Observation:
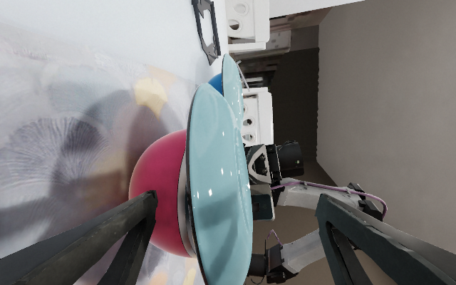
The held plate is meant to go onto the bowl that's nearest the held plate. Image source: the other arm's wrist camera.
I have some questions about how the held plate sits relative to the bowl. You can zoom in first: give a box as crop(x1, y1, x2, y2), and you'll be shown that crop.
crop(50, 15, 320, 285)
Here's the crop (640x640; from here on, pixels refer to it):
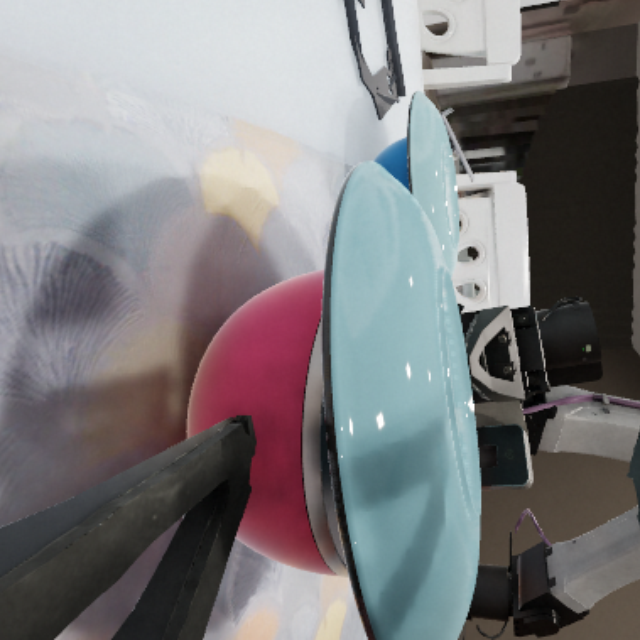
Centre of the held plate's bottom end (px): (412, 389)
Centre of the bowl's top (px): (384, 406)
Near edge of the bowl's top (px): (319, 410)
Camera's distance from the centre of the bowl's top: 17.9 cm
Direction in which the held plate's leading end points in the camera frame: [-0.98, 0.15, 0.15]
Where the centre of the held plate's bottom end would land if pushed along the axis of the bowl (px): (380, 389)
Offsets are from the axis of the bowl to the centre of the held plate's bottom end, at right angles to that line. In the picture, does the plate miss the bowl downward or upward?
It misses upward in the picture.
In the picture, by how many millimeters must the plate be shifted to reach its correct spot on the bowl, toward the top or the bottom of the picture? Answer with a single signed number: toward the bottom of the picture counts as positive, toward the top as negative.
+7.1 mm
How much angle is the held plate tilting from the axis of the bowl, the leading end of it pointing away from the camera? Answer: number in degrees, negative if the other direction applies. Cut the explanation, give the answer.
-1.9
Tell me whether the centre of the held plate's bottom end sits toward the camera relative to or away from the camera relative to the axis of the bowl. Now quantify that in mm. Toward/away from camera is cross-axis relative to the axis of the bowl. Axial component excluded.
Can't tell exactly from this view: somewhere between 11.0 mm toward and 1.0 mm toward. I'd look again from closer, or from another side.
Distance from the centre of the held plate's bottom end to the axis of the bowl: 9.5 mm
